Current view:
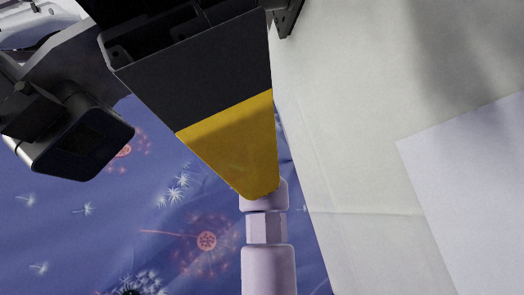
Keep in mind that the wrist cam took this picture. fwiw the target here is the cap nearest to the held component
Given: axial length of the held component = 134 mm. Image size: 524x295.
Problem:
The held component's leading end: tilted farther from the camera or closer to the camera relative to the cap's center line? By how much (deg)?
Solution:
Farther, 1°
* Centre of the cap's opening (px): (264, 211)
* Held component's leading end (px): (265, 214)
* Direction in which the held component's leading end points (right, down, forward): [-0.04, -0.96, 0.29]
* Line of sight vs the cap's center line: 87°
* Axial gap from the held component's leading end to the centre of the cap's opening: 0.0014 m
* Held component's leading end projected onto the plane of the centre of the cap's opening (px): (265, 210)
